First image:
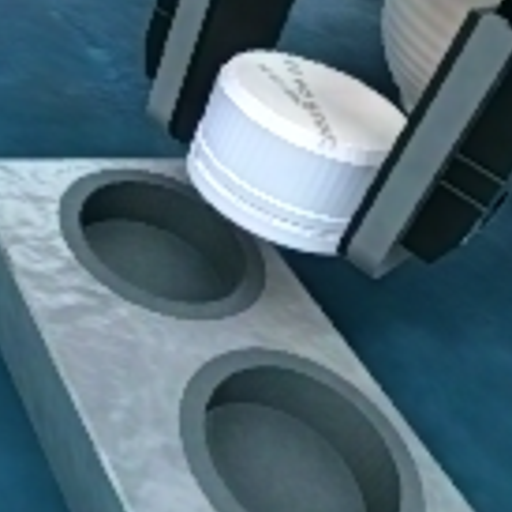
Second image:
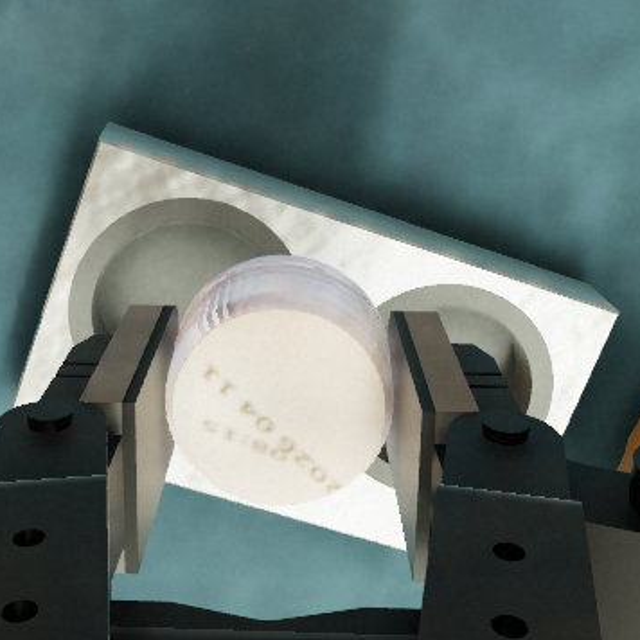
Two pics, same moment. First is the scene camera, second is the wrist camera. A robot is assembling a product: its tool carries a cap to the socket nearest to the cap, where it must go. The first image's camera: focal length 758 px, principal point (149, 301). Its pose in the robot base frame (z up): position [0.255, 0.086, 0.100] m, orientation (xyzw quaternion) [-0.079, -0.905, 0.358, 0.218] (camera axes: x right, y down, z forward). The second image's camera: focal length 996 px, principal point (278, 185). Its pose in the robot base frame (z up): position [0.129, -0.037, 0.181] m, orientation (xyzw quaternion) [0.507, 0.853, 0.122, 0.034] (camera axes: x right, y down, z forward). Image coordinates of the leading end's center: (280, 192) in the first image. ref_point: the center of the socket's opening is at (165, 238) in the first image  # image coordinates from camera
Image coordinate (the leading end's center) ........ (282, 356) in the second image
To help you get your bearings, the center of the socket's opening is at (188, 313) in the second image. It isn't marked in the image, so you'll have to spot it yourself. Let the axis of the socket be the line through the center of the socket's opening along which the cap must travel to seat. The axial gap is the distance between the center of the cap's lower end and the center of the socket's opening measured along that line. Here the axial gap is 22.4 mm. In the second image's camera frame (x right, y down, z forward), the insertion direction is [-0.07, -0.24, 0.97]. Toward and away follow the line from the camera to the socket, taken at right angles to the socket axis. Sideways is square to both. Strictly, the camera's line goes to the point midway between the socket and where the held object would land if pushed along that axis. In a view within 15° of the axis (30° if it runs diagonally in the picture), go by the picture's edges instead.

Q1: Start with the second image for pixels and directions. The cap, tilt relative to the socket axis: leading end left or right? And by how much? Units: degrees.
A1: Right, 5°
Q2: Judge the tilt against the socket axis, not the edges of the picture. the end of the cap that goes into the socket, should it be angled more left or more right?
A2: left
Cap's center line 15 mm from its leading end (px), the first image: (319, 110)
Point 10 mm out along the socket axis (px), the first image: (184, 197)
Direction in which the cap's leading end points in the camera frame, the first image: [-0.29, 0.74, 0.60]
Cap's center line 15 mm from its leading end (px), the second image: (280, 398)
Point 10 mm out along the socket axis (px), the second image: (186, 335)
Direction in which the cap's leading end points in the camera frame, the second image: [0.02, -0.22, 0.98]
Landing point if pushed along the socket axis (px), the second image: (273, 304)
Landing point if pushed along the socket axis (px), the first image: (226, 286)
